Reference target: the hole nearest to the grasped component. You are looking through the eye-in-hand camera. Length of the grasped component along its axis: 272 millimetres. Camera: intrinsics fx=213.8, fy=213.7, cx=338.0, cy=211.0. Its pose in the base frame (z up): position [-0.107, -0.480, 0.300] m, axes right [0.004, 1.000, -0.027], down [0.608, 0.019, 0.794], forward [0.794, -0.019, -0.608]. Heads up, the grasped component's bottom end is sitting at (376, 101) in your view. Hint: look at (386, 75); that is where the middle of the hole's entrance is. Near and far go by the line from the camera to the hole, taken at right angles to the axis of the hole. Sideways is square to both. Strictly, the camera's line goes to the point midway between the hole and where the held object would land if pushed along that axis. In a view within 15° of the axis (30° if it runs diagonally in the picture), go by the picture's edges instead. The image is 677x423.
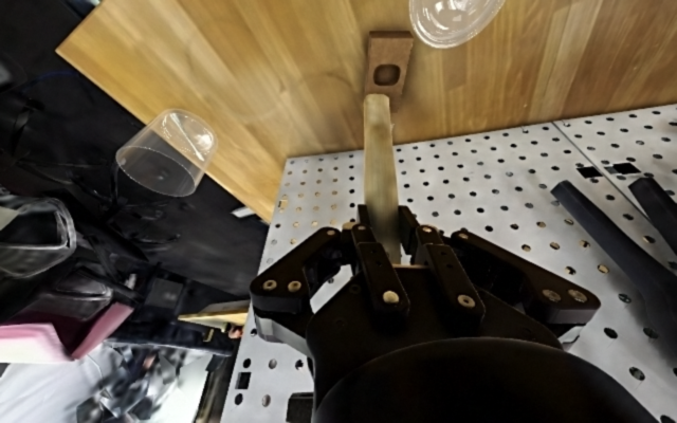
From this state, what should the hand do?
Tilt the grasped component's back end 5° to the right and 9° nearer to the camera, pivoting on its leading end. Shift the grasped component 17.0 mm to the right and 8.8 mm nearer to the camera. Then slide it straight in.
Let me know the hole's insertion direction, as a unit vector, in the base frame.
[0.00, 0.00, -1.00]
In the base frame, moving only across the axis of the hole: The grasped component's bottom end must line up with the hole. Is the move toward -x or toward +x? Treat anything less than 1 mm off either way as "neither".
-x
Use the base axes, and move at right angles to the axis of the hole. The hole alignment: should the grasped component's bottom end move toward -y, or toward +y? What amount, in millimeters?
+y, 12.7 mm
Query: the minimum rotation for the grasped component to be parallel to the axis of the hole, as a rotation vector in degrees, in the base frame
[-2, -10, 0]
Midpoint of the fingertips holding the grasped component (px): (381, 216)
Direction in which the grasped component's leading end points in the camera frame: [0.05, -0.89, 0.46]
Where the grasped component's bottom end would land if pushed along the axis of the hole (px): (373, 88)
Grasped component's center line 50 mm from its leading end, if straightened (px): (380, 126)
